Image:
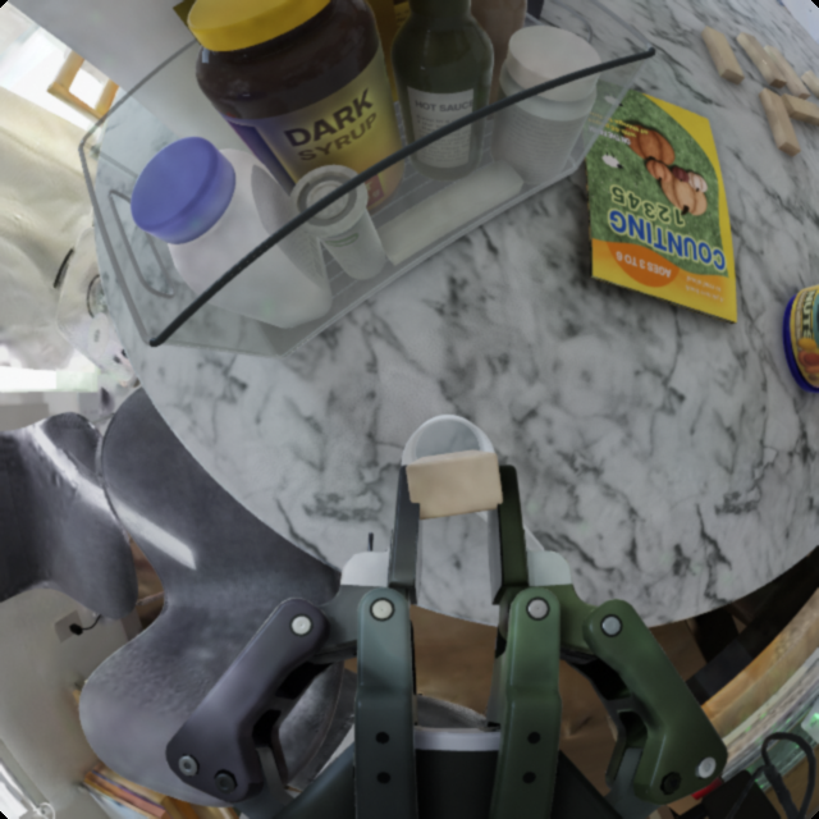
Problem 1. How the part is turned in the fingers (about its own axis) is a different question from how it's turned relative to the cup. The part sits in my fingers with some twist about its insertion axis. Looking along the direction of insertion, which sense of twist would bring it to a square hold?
Clockwise

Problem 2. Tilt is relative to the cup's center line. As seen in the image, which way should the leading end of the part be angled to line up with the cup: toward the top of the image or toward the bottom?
top

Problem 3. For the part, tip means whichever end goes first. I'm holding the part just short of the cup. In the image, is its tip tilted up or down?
Down

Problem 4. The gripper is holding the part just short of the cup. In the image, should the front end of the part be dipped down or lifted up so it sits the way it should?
up
